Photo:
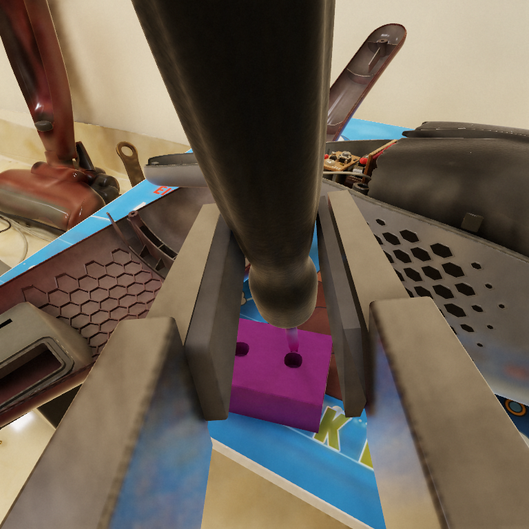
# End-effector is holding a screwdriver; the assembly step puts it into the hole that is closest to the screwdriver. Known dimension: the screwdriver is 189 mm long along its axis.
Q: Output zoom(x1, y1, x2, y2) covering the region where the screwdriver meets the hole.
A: zoom(240, 270, 360, 390)
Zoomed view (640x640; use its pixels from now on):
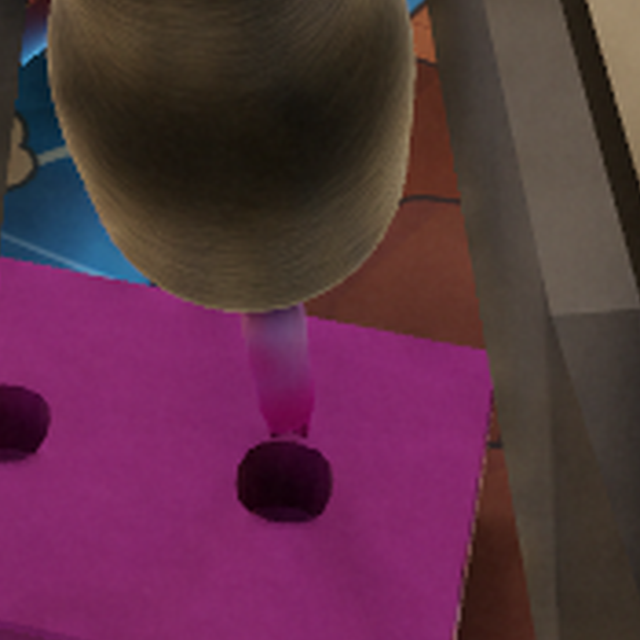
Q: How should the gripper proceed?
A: Swing the screwdriver's rear end 3° right and 25° away from the camera, pivoting on its lower end. Move the screwdriver 2 mm towards the camera. Then slide it straight in.
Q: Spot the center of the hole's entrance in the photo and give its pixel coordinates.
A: [284, 481]
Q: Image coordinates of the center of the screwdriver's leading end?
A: [290, 428]
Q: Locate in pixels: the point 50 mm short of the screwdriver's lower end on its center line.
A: [267, 277]
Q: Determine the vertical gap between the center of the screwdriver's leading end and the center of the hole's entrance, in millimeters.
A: 5 mm
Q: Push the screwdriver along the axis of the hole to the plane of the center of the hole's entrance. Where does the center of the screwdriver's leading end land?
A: [288, 464]
